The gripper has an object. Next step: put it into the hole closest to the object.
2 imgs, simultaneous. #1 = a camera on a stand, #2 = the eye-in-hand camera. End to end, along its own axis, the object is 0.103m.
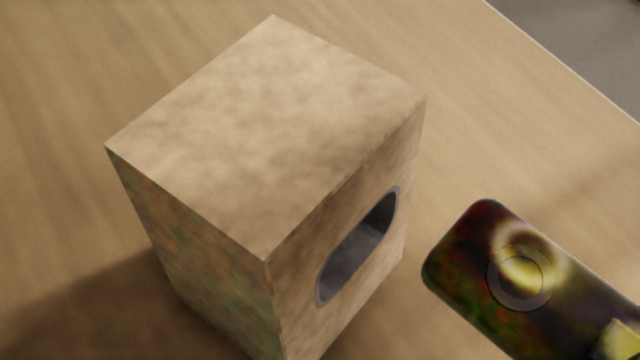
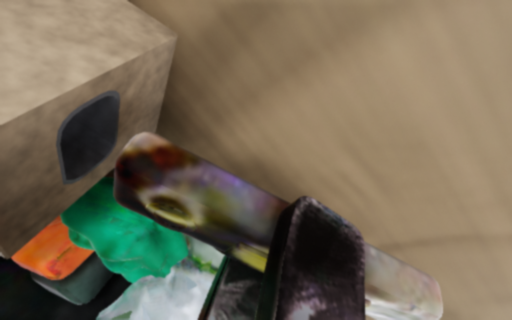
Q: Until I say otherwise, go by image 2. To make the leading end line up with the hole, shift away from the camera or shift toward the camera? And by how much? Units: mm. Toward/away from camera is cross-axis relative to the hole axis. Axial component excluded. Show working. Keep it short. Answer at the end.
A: Image 2: leading end at (122, 163), hole at (91, 140)
Image 1: leading end at (447, 232), hole at (359, 246)
Let g be the gap along the axis, d the offset away from image 2's camera, and s the offset downward in image 2
s ≈ 1.1 mm
In image 2 it looks 8.9 mm out along the axis: 0.9 g + 0.43 d = 8.9
In image 1 it looks -13.8 mm across the axis (down is positive): 1.0 d + 0.06 s = -13.8
Solving: g = 16.5 mm, d = -13.9 mm
So: away, 13.9 mm
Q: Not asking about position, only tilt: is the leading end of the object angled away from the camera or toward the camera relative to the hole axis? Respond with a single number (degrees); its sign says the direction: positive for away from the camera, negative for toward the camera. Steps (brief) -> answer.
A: If it were straight, the object would be seen about 71° from end-on
It's seen about 78° from end-on
Its tail end leans 78 - 71 = 7° away from the camera, so its leading end points toward the camera
So: -7
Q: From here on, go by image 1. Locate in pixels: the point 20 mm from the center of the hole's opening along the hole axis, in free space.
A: (429, 292)
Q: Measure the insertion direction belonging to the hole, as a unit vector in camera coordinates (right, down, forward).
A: [-0.78, -0.49, 0.40]
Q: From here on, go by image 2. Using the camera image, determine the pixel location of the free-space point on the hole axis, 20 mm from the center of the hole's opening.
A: (147, 174)
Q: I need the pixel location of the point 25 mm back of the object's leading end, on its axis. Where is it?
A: (207, 204)
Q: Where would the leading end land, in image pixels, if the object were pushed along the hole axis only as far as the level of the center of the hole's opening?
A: (67, 129)
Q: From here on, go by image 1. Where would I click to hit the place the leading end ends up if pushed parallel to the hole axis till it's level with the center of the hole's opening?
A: (388, 196)
